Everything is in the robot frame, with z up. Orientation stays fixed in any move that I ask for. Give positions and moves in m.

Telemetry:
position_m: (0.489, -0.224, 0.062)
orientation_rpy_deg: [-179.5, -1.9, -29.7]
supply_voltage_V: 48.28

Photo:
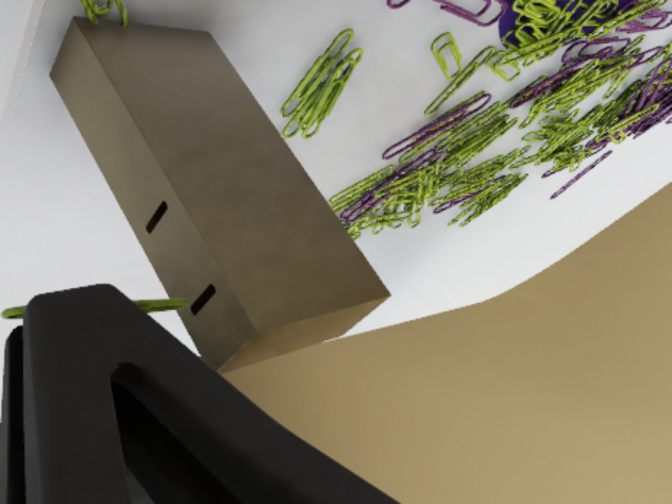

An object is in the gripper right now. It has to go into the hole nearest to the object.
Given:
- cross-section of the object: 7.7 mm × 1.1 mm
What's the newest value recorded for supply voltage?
48.28 V

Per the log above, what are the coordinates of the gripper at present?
(0.489, -0.224, 0.062)
